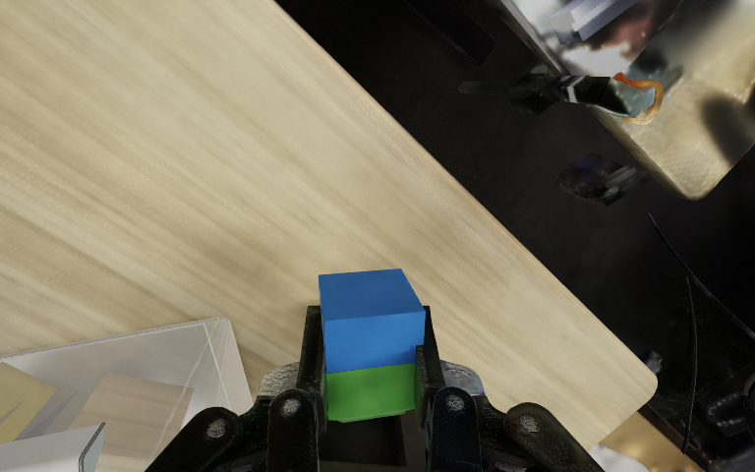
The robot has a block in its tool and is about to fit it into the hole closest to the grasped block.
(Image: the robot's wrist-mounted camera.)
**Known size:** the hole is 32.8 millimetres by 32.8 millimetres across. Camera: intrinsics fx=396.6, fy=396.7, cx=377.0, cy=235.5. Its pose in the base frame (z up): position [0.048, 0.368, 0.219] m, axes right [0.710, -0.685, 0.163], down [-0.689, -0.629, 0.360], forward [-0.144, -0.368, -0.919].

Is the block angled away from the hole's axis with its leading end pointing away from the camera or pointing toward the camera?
Away

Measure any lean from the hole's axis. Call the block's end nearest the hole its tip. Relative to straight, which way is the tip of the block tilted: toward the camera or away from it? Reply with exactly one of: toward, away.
away

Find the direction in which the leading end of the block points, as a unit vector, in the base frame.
[-0.70, -0.71, 0.01]

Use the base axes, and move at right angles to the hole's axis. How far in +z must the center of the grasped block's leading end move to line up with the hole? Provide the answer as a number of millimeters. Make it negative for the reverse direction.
-0.4

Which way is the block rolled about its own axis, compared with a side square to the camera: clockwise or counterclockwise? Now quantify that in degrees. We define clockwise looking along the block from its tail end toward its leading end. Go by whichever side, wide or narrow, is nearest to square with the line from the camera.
Counterclockwise, 9°

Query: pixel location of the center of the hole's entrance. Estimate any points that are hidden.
(361, 427)

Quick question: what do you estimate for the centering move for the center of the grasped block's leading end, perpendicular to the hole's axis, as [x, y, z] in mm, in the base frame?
[0.1, -0.1, -0.4]

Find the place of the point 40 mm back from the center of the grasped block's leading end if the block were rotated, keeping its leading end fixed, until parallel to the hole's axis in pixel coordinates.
(383, 300)

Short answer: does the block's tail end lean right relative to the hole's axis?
No

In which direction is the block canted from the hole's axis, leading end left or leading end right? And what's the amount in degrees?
Right, 8°

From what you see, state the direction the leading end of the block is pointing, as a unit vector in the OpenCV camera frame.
[-0.01, 0.94, 0.35]

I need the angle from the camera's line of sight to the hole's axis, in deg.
45°

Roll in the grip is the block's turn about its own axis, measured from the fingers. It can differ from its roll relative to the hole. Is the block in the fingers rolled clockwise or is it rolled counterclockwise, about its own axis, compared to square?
Counterclockwise

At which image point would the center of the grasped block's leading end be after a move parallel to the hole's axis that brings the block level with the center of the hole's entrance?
(361, 427)

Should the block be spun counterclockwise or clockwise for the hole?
Clockwise

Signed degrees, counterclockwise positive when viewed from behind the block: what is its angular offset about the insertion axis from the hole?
+8

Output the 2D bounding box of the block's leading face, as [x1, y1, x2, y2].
[329, 365, 410, 425]
